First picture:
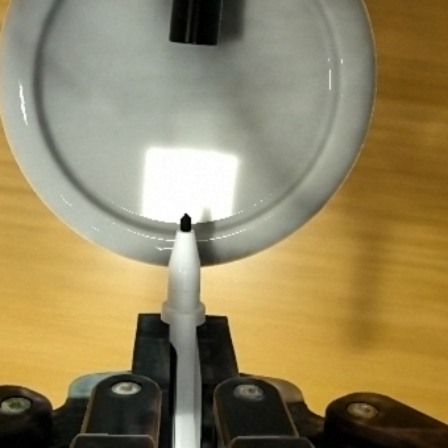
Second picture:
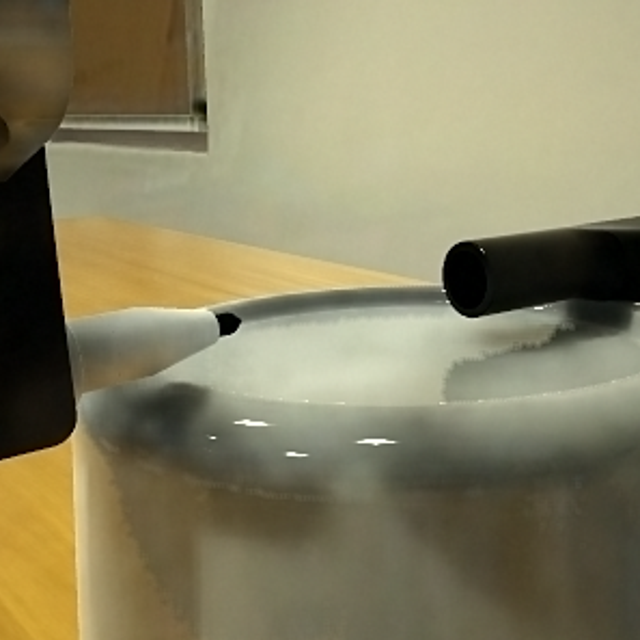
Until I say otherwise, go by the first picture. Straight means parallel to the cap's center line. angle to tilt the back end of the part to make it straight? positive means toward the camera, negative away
+2°

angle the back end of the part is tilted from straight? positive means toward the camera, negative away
-2°

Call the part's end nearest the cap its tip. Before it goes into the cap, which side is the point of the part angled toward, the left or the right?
It's angled toward the left.

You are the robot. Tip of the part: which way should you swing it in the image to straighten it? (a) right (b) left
a

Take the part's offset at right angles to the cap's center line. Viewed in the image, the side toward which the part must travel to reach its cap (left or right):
Left

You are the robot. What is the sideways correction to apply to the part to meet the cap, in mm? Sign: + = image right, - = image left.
-1.7 mm

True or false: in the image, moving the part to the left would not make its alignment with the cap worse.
True
